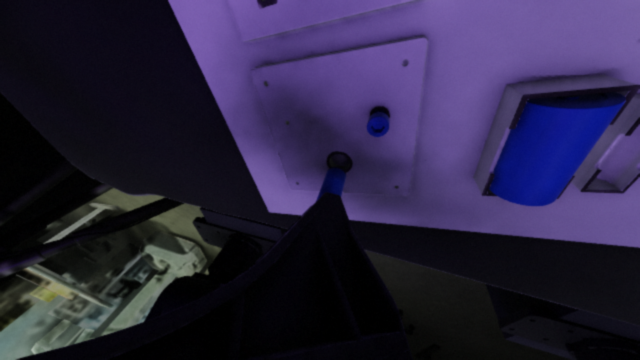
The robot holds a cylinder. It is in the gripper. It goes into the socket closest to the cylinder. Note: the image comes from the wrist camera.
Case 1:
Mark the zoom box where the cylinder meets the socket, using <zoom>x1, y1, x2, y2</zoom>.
<zoom>290, 120, 390, 220</zoom>
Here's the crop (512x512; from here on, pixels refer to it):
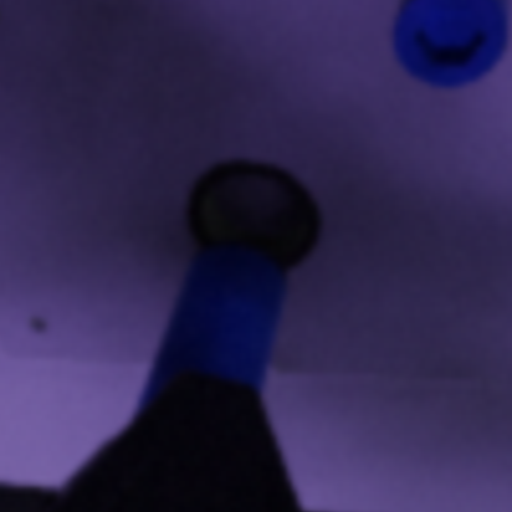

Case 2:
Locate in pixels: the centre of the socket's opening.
(252, 220)

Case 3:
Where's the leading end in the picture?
(238, 278)

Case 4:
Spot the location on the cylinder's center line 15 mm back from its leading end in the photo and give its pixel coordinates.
(218, 340)

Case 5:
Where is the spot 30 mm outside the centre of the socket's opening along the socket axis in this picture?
(210, 338)

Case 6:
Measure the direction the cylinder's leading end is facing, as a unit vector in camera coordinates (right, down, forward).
[0.25, -0.63, 0.74]

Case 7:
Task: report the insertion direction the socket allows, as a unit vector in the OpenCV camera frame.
[0.27, -0.61, 0.74]

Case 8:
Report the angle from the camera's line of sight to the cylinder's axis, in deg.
40

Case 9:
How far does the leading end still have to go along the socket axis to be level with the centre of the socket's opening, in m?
0.008 m

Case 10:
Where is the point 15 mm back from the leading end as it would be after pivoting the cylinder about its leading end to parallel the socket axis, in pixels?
(216, 338)

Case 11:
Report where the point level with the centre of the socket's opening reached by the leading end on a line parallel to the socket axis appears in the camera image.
(248, 248)

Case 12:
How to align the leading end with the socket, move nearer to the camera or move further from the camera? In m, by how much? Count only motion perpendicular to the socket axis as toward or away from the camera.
0.006 m nearer

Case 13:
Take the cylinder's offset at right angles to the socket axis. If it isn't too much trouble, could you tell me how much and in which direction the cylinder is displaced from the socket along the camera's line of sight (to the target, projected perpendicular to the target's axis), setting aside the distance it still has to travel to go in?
6 mm away from the camera
